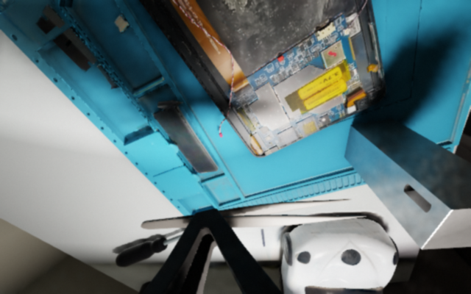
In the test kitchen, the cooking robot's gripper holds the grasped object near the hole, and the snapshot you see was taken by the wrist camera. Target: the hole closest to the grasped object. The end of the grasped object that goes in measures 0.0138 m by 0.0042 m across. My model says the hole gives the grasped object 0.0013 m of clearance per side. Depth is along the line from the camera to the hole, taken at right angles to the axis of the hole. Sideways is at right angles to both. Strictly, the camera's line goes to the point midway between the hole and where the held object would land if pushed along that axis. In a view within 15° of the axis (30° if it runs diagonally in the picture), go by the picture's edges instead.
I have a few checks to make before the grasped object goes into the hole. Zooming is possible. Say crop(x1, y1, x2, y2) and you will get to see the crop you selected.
crop(261, 84, 471, 294)
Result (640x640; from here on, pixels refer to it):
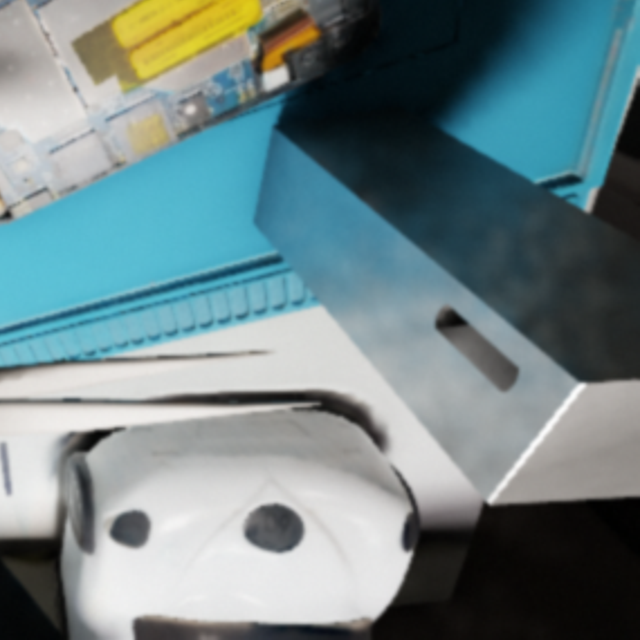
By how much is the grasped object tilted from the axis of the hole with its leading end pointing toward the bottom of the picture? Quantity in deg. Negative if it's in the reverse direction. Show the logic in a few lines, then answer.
Leading end at x=296, y=375
50 mm back along its center line: x=33, y=398
If it were straight, that would be at x=33, y=398
The difference has a component of 0.1 px toward the top of the picture
At about 5.36 px/mm, that's 0.1 / 5.36 = 0.0 mm
Its rear end leans asin(0.0 / 50) = 0° that way
Answer: 0
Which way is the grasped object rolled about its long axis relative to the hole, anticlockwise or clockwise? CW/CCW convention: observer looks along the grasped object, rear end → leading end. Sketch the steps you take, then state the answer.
Across its leading end, its midline runs from x=275, y=350 to x=320, y=403
Matched to the hole, that would run from x=276, y=347 to x=319, y=407
So it's rolled about 9° anticlockwise
Answer: Anticlockwise
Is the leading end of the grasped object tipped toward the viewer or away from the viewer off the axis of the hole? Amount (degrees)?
2° away
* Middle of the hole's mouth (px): x=473, y=346
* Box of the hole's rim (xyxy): [435, 305, 518, 391]
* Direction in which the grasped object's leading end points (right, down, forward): [0.99, -0.13, -0.09]
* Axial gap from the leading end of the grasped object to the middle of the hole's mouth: 31.3 mm
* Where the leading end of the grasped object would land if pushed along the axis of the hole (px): x=478, y=359
